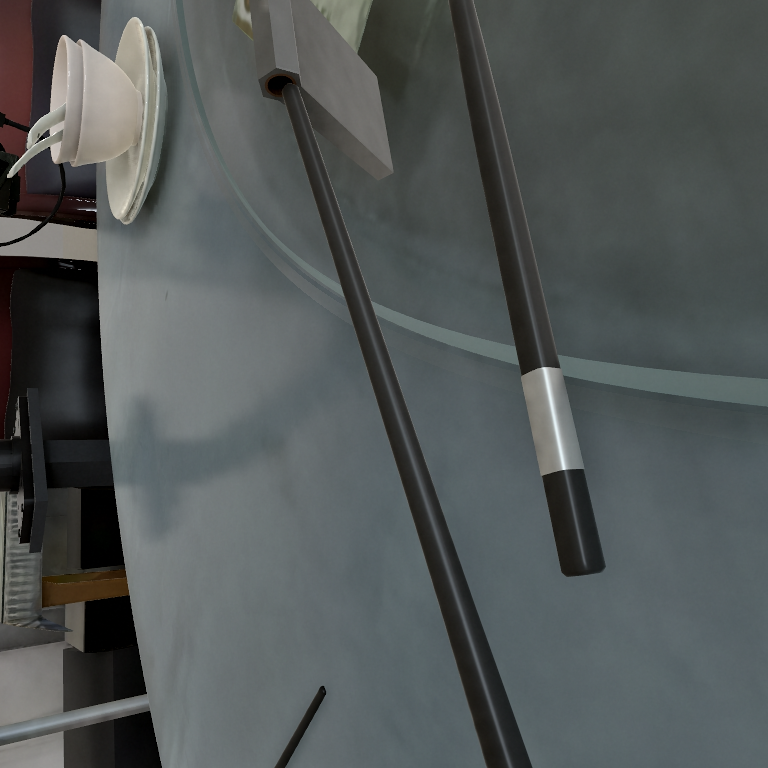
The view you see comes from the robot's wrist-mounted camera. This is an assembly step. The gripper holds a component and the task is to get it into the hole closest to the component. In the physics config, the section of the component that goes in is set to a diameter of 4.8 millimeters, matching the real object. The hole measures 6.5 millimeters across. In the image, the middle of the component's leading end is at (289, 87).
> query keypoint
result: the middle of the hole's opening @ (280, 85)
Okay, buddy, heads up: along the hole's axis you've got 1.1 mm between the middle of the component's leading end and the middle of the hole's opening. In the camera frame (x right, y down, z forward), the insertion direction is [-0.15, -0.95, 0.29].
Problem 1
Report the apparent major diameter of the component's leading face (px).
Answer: 17
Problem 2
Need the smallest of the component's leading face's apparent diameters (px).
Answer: 13
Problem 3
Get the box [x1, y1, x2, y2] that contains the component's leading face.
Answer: [280, 80, 297, 94]
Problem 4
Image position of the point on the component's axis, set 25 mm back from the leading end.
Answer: (315, 168)
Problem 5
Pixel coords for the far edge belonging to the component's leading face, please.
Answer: (290, 94)
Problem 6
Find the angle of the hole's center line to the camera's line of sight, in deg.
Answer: 47
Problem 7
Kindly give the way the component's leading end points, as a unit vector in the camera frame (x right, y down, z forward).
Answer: [-0.29, -0.91, 0.30]
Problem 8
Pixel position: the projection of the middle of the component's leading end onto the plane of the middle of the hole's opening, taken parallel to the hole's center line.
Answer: (288, 84)
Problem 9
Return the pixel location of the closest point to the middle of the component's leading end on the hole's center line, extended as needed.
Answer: (281, 89)
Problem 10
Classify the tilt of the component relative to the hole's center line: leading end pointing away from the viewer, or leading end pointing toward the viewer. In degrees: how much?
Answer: 2 degrees away
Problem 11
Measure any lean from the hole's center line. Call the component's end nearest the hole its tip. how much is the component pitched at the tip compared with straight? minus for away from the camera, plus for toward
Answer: -2°
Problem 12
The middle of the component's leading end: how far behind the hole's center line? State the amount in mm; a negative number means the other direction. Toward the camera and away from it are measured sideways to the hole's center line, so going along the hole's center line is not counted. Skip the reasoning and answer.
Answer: -0.2
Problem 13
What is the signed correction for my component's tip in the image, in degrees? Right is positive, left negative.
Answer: 9°
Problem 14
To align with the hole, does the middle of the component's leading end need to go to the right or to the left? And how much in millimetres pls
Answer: 2.1 mm left
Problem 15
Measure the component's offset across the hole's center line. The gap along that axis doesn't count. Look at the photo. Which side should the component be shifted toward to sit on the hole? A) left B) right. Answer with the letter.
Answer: A
